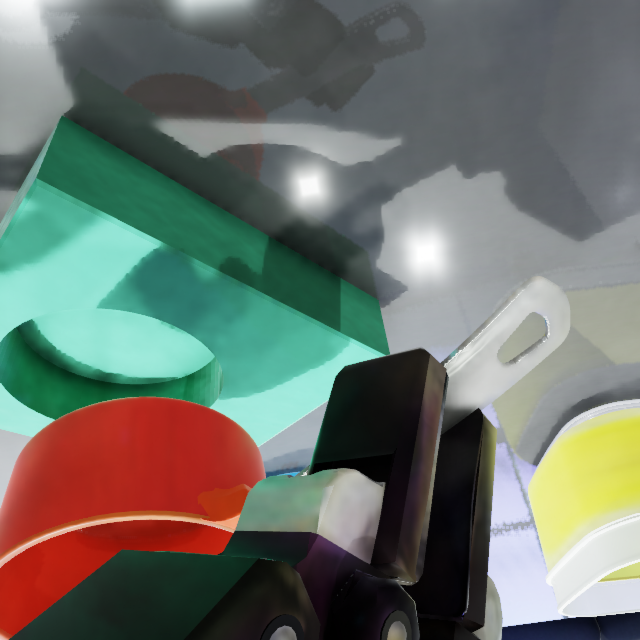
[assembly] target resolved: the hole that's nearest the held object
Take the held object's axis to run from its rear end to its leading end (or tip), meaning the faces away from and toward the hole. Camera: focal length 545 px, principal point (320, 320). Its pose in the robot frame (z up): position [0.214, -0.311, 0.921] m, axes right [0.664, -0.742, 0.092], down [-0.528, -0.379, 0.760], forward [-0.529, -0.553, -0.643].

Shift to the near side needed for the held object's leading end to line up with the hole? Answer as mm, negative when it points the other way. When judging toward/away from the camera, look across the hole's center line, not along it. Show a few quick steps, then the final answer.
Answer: Leading end at (146, 471), hole at (114, 379)
Gap along the axis ≈ 33.4 mm
Pushed straight in, it lands at (158, 366)
Its miss has a component of 17.4 px to the near side
Scale that way ≈ 1.9 px/mm
Offset = 17.4 / 1.9 = 9.2 mm
Final answer: -9.2

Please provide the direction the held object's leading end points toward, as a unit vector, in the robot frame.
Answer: [-0.20, -0.04, -0.98]

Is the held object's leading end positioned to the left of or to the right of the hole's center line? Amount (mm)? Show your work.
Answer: Leading end at (146, 471), hole at (114, 379)
Gap along the axis ≈ 33.4 mm
Pushed straight in, it lands at (158, 366)
Its miss has a component of 41.6 px right
Scale that way ≈ 3.49 px/mm
Offset = 41.6 / 3.49 = 11.9 mm
Final answer: 11.9 mm right

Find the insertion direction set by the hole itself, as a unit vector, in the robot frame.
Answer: [0.00, 0.00, -1.00]

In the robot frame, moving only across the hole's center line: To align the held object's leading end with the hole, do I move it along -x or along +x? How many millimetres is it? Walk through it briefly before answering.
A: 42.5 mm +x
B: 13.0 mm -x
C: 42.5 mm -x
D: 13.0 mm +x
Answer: Move right ≈ -11.9 mm, along [0.39, -0.92, 0.00]
Move to the far side ≈ 9.1 mm, along [-0.92, -0.39, 0.00]
x: -11.9 × 0.39 + 9.1 × -0.92 = -13.0 mm
Final answer: B

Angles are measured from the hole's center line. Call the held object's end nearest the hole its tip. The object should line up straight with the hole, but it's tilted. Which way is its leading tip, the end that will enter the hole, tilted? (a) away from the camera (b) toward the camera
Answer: a

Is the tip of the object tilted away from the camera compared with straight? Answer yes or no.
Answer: yes

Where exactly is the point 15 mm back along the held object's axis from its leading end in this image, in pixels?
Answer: (143, 524)

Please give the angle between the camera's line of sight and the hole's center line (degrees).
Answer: 56

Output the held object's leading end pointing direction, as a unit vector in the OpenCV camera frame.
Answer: [-0.19, -0.62, 0.76]

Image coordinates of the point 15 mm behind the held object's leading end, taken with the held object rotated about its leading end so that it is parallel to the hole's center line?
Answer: (139, 530)
